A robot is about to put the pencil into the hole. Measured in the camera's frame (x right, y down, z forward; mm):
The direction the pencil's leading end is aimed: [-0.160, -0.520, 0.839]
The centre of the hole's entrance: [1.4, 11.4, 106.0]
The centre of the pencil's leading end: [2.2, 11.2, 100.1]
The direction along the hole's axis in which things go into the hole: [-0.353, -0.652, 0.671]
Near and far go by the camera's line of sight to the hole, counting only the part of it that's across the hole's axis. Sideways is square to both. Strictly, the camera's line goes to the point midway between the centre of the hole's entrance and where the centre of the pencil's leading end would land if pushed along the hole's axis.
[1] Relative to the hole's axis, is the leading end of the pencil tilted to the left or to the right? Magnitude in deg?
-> right, 7 deg

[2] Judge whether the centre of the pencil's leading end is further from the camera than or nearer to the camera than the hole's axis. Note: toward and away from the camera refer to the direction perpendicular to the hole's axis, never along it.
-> nearer

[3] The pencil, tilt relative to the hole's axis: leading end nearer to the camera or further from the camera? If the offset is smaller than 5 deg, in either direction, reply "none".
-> further
